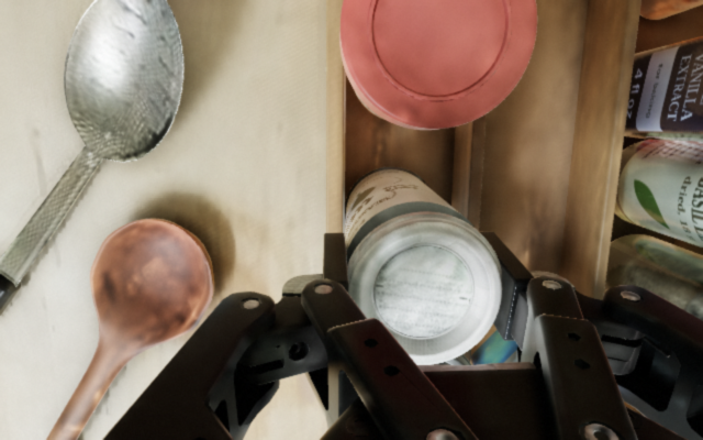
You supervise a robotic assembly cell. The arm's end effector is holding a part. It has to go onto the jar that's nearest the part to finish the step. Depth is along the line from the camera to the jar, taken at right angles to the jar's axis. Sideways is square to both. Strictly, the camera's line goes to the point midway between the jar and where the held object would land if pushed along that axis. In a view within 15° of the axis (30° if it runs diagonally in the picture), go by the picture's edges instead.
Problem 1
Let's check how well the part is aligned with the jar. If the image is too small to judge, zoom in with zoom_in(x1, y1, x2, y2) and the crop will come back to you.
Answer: zoom_in(290, 80, 600, 390)
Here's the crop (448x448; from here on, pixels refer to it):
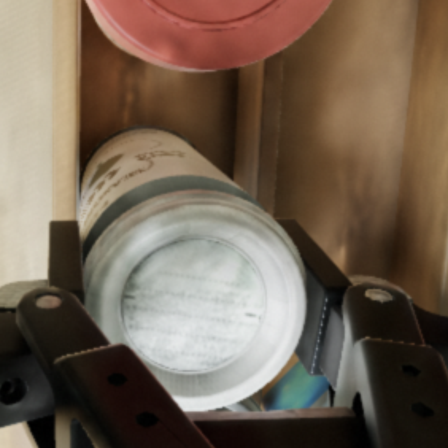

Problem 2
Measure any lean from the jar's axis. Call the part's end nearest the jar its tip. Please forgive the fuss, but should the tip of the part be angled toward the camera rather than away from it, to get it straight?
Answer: No

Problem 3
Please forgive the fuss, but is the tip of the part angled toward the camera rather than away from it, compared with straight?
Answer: Yes

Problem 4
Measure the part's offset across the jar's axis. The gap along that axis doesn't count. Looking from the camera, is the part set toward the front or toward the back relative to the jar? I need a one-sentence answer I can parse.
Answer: It is set toward the back.

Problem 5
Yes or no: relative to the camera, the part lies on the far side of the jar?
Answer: Yes

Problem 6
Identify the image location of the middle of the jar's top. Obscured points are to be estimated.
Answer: (183, 282)

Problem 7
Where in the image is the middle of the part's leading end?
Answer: (191, 301)

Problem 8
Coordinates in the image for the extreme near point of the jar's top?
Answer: (142, 183)

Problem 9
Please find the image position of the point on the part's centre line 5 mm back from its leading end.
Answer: (195, 311)

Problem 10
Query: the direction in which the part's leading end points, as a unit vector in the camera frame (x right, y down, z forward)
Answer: [-0.03, -0.26, 0.96]

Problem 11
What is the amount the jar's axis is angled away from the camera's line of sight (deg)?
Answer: 20

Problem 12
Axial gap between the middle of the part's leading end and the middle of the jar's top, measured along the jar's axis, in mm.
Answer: 7.1 mm

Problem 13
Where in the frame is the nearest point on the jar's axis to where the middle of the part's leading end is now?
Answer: (187, 292)

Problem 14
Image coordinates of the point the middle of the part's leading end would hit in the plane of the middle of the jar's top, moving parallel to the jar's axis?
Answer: (186, 290)

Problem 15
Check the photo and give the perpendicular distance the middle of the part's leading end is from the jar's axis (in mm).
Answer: 2.1
